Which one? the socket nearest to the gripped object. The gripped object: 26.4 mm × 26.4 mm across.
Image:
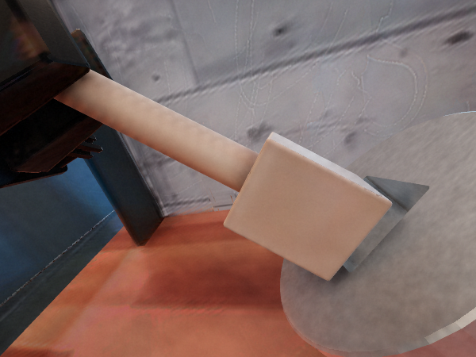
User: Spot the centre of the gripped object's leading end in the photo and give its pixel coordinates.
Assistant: [345, 223]

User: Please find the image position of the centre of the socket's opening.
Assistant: [359, 215]

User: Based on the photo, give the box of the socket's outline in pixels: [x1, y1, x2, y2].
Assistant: [315, 175, 431, 273]

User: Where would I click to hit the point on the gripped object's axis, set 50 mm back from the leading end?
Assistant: [199, 147]

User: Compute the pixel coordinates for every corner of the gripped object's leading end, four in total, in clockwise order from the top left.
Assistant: [358, 175], [395, 204], [329, 283], [315, 234]

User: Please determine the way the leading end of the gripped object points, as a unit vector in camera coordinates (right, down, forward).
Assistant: [0.89, 0.46, -0.01]

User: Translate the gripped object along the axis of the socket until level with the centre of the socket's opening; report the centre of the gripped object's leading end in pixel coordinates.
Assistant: [357, 232]

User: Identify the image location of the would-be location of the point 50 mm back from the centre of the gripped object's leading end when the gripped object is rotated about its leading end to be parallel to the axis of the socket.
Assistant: [213, 119]

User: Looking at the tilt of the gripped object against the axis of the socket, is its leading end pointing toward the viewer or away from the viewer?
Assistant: Toward

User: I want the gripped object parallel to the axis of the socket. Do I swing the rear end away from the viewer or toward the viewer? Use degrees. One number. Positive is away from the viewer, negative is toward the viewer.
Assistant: -3.2

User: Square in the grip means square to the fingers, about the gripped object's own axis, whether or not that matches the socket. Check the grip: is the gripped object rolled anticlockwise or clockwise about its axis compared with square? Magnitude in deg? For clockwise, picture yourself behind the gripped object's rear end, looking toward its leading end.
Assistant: Clockwise, 18.3 deg

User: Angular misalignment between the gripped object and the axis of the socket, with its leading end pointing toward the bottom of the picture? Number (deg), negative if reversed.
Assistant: -10.6

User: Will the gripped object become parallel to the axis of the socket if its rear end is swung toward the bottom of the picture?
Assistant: No

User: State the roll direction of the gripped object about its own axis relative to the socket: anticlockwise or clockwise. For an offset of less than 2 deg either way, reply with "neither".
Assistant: Clockwise

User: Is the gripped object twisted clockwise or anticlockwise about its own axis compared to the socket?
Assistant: Clockwise

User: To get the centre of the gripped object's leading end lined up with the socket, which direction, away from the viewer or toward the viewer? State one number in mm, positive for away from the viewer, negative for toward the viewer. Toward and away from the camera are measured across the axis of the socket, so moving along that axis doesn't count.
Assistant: +5.6

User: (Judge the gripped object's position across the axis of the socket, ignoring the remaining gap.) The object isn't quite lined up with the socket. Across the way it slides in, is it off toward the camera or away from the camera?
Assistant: toward
